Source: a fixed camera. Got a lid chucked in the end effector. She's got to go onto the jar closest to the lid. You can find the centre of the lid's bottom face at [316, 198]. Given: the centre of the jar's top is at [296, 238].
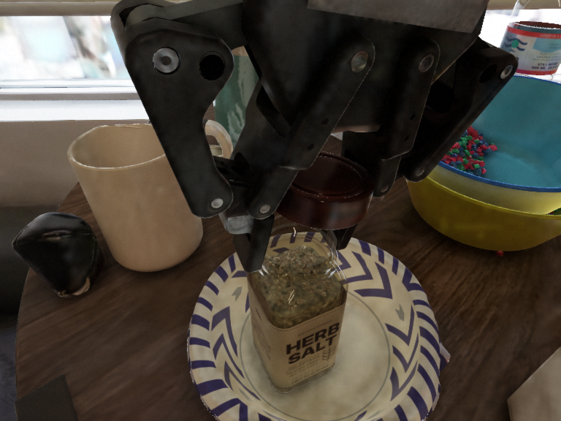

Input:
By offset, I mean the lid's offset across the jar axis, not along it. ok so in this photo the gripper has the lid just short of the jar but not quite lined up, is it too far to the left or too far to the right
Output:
too far to the right

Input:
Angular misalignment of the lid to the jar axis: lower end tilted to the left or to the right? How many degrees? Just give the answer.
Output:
left, 7°

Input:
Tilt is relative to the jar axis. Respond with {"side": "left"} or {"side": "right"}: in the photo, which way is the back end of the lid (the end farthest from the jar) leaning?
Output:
{"side": "right"}

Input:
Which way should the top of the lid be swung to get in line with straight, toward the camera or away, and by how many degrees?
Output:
Toward the camera, 5°

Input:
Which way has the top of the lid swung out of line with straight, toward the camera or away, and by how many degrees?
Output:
Away from the camera, 5°

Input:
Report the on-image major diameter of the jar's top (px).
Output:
79 px

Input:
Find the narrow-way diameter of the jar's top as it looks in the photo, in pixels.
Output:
55 px

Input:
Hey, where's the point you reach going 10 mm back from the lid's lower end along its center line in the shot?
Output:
[320, 177]

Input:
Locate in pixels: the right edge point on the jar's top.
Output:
[336, 240]

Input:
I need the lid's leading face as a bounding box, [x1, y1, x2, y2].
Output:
[265, 173, 367, 230]

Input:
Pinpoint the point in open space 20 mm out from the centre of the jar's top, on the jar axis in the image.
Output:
[298, 204]

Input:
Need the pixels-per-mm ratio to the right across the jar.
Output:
2.1

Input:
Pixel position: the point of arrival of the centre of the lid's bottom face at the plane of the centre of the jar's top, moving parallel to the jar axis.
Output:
[312, 240]
